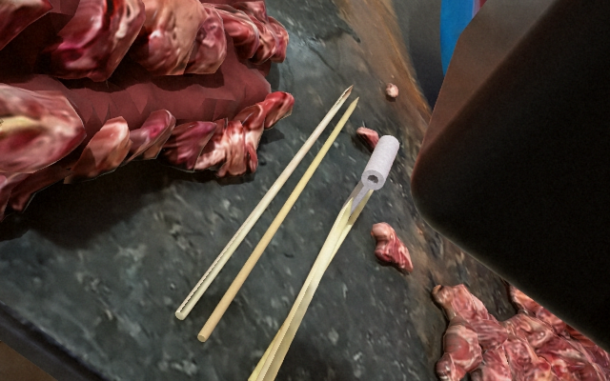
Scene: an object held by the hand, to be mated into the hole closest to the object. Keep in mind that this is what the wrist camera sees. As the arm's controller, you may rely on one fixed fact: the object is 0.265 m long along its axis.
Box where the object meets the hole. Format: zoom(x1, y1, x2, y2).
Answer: zoom(310, 150, 410, 250)
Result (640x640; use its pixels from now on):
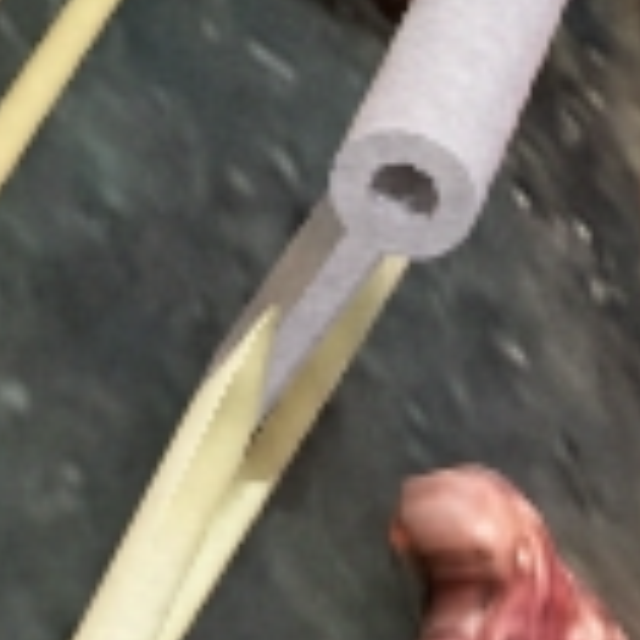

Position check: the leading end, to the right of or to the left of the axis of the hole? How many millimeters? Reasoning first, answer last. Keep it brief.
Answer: Leading end at (274, 308), hole at (403, 195)
Gap along the axis ≈ 18.0 mm
Pushed straight in, it lands at (334, 184)
Its miss has a component of 67.0 px to the left
Scale that way ≈ 13.06 px/mm
Offset = 67.0 / 13.06 = 5.1 mm
Final answer: 5.1 mm left

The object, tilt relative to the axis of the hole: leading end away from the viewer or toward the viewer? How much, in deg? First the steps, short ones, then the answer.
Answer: If it were straight, the object would be seen about 36° from end-on
It's seen about 32° from end-on
Its tail end leans 36 - 32 = 4° toward the viewer, so its leading end points away from the viewer
Final answer: 4° away

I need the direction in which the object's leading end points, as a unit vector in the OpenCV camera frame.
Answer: [0.30, -0.47, 0.83]

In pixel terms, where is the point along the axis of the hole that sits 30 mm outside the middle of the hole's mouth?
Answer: (305, 412)

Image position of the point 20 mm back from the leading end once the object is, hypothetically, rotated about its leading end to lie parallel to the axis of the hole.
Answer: (199, 463)
